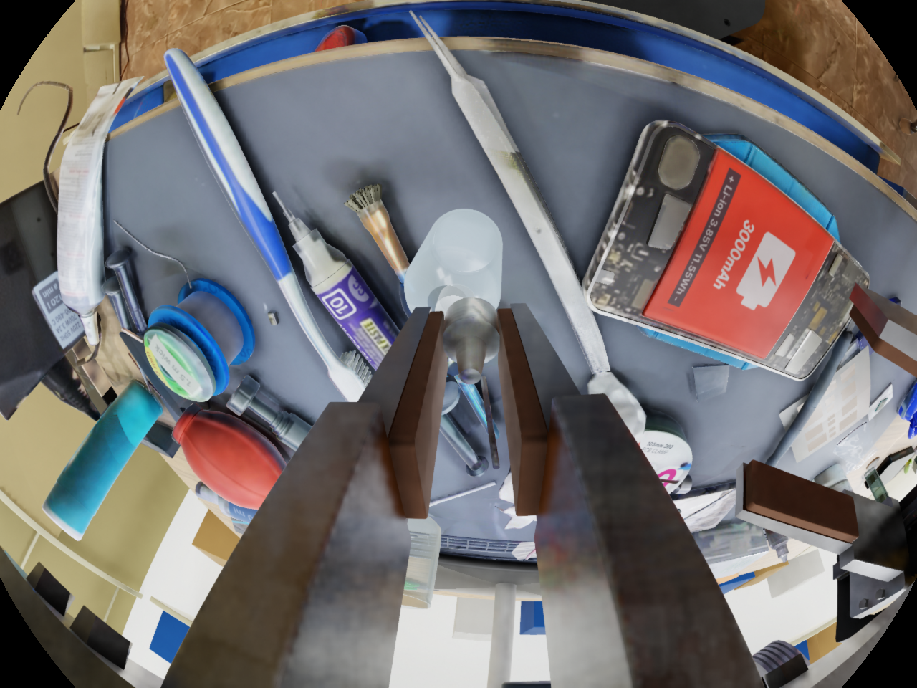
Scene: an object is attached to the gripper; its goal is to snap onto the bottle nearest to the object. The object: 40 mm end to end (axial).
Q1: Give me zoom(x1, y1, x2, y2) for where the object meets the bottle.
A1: zoom(370, 230, 560, 420)
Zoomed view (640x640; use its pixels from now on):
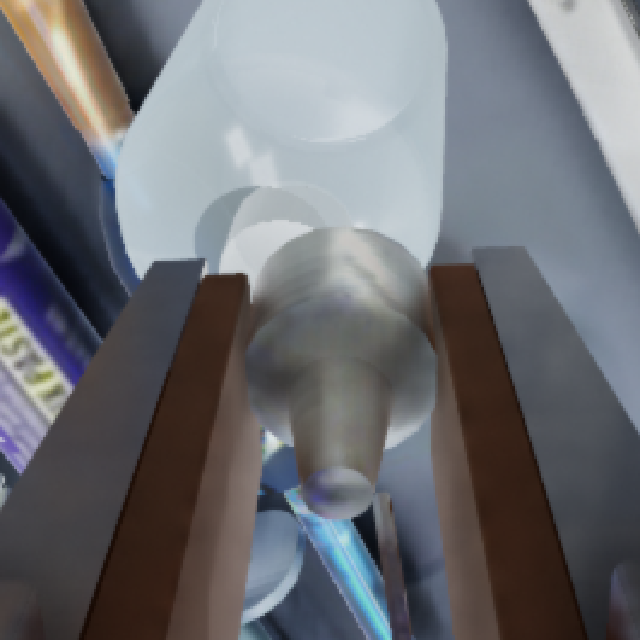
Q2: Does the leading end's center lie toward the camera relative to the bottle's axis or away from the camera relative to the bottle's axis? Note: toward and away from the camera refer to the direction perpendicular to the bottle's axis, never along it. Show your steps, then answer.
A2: Leading end at (342, 306), bottle at (284, 277)
Gap along the axis ≈ 3.3 mm
Pushed straight on, it lands at (346, 281)
Its miss has a component of 7.8 px toward the camera
Scale that way ≈ 11.57 px/mm
Offset = 7.8 / 11.57 = 0.7 mm
Answer: toward
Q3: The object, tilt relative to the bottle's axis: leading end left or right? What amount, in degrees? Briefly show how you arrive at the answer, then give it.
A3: Leading end at (342, 306)
30 mm back along its center line: (333, 626)
If it were straight, that would be at (297, 628)
The difference has a component of 34.9 px right
At about 19.51 px/mm, that's 34.9 / 19.51 = 1.8 mm
Its tail end leans asin(1.8 / 30) = 3° that way, so its leading end points left
Answer: 3° left
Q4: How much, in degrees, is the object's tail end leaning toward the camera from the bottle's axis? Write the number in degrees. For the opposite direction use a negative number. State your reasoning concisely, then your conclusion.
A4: If it were straight, the object would be seen about 33° from end-on
It's seen about 33° from end-on
Its tail end leans 33 - 33 = 0°
Answer: 0
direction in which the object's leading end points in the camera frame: [0.05, -0.59, 0.80]
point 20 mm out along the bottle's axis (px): (245, 454)
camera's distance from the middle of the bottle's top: 8.7 cm
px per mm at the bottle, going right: 13.6
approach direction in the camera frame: [0.11, -0.60, 0.79]
